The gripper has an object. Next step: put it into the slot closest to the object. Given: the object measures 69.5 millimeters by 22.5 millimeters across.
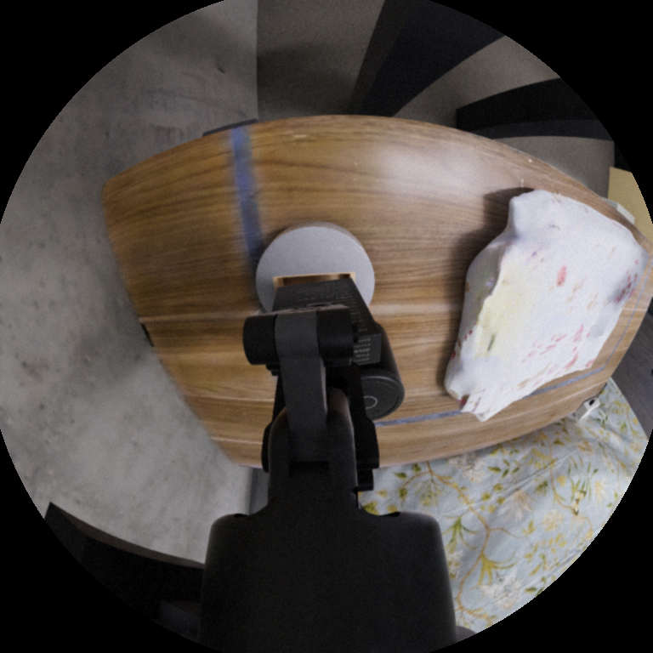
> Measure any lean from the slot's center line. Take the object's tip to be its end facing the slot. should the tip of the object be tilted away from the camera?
no
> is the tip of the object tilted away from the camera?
yes
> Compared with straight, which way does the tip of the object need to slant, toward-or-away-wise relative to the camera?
Toward the camera
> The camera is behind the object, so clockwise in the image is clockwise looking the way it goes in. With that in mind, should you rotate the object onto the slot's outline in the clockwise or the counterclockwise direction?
Rotate it in the clockwise direction.
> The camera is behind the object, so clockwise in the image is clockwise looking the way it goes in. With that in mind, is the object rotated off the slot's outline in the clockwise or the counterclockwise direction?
It's rotated off in the counterclockwise direction.
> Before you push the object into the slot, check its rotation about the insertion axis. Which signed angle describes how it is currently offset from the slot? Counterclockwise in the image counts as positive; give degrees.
+2°
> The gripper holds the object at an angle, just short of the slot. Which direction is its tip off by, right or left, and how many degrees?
Left, 5 degrees
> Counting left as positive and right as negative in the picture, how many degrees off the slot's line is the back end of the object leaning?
-5°
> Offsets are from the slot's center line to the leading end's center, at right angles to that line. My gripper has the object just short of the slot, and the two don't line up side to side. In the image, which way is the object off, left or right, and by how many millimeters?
Right, 1.7 mm
